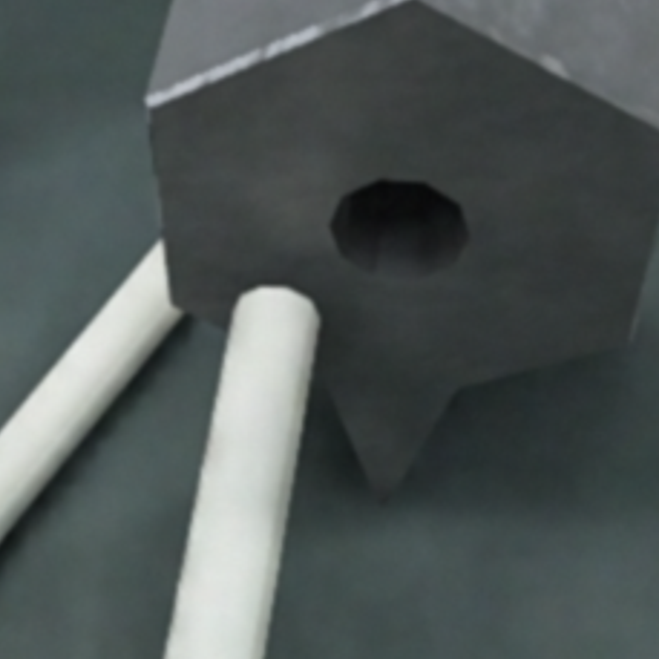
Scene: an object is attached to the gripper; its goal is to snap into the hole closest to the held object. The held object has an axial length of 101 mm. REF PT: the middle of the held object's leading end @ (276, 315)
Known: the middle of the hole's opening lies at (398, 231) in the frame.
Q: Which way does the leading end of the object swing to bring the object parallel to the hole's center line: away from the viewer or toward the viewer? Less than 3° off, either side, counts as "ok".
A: ok
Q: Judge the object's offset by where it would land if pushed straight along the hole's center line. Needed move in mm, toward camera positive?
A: 4.6 mm
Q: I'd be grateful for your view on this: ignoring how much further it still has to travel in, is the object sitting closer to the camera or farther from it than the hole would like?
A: farther
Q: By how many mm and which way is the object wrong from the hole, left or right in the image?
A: 6.5 mm left
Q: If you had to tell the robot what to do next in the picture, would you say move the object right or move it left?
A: I'd say move it right.
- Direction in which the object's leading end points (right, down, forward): [0.19, -0.85, 0.49]
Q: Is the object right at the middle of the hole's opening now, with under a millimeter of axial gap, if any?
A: No
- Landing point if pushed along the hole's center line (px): (286, 266)
